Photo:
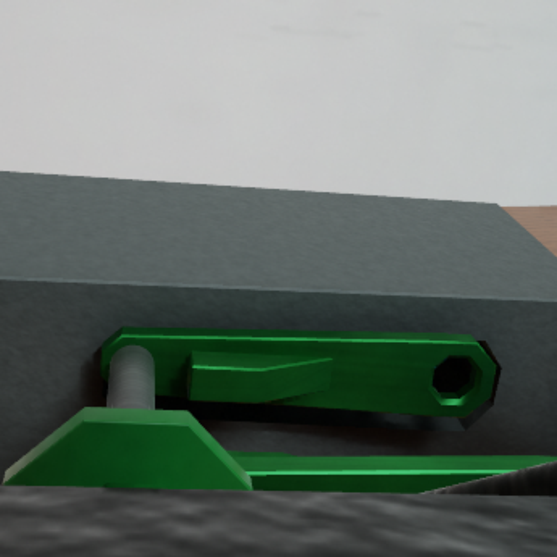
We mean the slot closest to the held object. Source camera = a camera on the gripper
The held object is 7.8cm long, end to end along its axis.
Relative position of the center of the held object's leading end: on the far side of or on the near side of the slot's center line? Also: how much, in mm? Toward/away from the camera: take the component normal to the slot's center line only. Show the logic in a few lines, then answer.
Leading end at (300, 363), slot at (310, 383)
Gap along the axis ≈ 3.4 mm
Pushed straight in, it lands at (297, 353)
Its miss has a component of 33.4 px to the near side
Scale that way ≈ 4.87 px/mm
Offset = 33.4 / 4.87 = 6.9 mm
Final answer: Near side, 6.9 mm

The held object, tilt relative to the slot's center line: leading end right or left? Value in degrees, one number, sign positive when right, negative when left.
0

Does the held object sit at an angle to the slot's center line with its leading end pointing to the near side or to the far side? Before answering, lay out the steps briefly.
Leading end at (300, 363)
30 mm back along its center line: (335, 454)
If it were straight, that would be at (344, 473)
The difference has a component of 20.2 px to the near side
At about 5.8 px/mm, that's 20.2 / 5.8 = 3.5 mm
Its back end leans asin(3.5 / 30) = 7° that way, so its leading end points to the far side
Final answer: Far side
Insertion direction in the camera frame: [-0.20, -0.32, 0.93]
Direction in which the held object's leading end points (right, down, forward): [-0.15, -0.22, 0.96]
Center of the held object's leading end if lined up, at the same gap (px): (314, 394)
